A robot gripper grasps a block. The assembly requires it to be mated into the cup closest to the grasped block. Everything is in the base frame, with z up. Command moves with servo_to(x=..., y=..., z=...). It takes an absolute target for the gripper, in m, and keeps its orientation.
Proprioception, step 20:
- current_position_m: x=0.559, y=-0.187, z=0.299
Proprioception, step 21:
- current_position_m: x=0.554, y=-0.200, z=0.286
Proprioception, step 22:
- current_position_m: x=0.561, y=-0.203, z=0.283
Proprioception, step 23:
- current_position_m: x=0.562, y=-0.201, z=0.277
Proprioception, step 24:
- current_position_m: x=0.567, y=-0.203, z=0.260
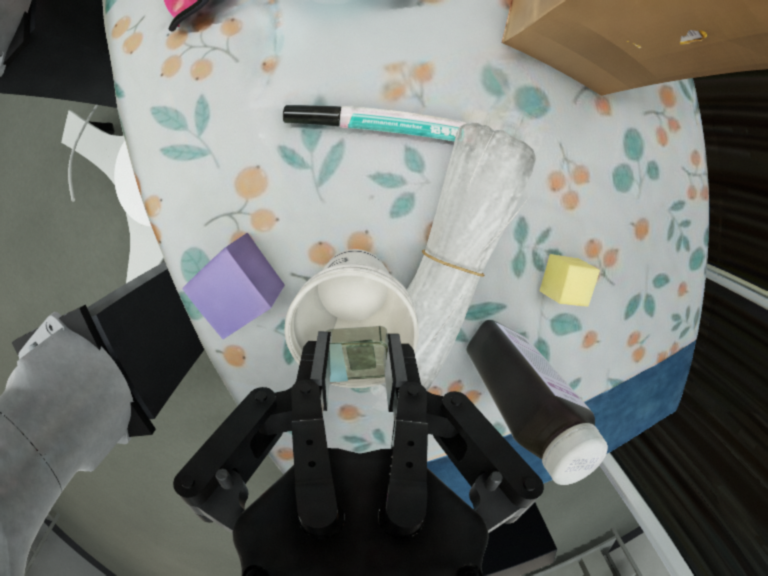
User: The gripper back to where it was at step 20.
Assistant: servo_to(x=0.559, y=-0.187, z=0.299)

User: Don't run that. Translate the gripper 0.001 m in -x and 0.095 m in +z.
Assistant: servo_to(x=0.566, y=-0.203, z=0.355)

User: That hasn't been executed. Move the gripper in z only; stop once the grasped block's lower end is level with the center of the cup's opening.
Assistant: servo_to(x=0.567, y=-0.203, z=0.256)
